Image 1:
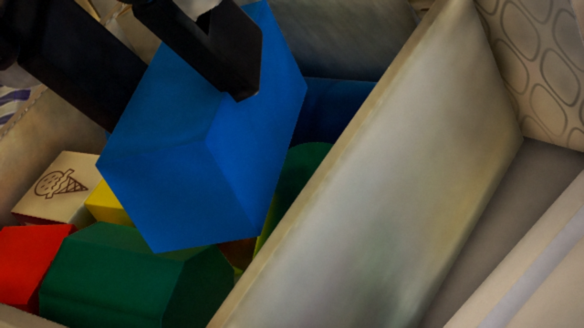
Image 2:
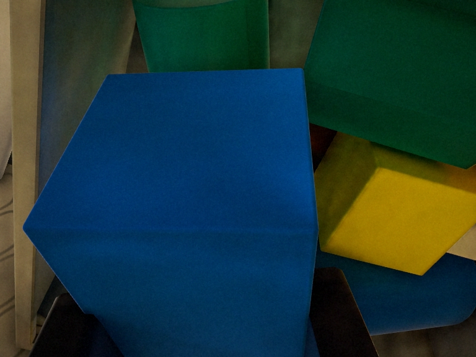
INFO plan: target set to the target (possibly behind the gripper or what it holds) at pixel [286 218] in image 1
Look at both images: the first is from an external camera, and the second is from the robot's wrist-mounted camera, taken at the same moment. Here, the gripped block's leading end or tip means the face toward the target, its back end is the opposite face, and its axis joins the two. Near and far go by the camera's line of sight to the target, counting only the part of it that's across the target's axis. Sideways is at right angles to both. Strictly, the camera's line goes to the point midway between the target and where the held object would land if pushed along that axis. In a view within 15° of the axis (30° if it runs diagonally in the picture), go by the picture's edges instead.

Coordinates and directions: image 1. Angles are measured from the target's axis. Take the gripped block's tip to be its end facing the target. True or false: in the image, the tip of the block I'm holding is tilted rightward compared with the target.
False

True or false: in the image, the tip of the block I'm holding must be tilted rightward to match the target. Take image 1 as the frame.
True

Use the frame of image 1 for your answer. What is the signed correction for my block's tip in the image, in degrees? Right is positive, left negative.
3°

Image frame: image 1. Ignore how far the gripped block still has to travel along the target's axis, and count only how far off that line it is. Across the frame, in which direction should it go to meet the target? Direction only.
right

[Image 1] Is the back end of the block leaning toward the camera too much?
No

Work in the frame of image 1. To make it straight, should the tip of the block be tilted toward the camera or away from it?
The tip should be tilted 4° away from the camera.

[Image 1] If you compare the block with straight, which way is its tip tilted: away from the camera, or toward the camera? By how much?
Toward the camera, 4 degrees

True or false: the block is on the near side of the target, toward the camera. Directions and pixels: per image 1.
False

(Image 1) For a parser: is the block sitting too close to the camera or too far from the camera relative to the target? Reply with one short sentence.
It is too far from the camera.

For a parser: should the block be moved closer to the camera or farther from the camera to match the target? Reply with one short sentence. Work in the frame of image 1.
It should be moved closer to the camera.
